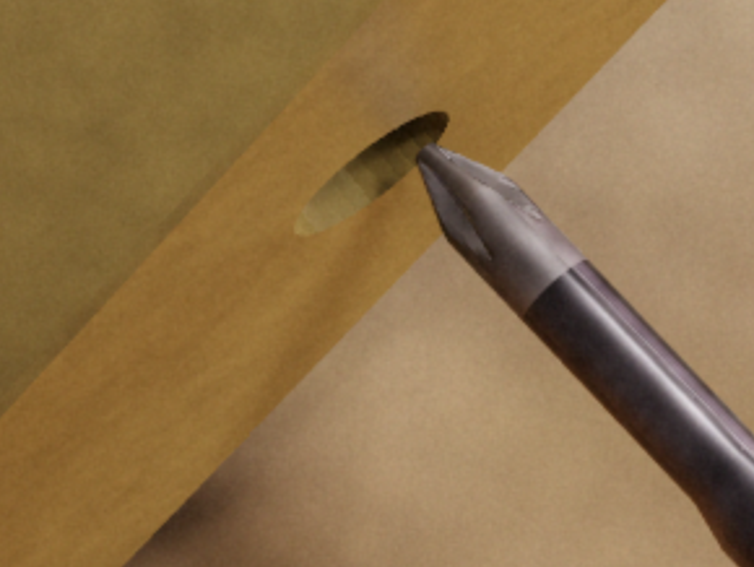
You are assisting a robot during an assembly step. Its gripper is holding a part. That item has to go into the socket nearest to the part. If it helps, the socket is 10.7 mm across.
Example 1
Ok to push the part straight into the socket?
Not yet. Tilt the part's back end 4° left, pivoting on its leading end. Shift the part 3.0 mm left. Then guide it straight in.
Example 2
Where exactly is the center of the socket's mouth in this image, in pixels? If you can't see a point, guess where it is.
(372, 173)
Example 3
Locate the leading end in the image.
(424, 151)
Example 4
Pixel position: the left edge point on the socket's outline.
(296, 233)
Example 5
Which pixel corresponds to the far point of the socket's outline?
(387, 190)
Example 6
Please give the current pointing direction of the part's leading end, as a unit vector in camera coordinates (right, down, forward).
[-0.69, -0.70, 0.16]
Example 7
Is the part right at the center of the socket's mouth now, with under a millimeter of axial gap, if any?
Yes
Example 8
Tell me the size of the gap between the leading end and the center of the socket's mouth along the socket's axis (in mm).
0.8
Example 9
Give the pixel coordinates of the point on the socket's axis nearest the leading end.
(380, 184)
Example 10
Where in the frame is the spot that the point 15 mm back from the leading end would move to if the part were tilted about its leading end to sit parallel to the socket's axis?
(589, 356)
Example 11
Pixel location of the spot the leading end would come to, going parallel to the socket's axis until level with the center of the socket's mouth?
(415, 140)
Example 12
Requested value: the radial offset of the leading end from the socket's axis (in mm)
3.0
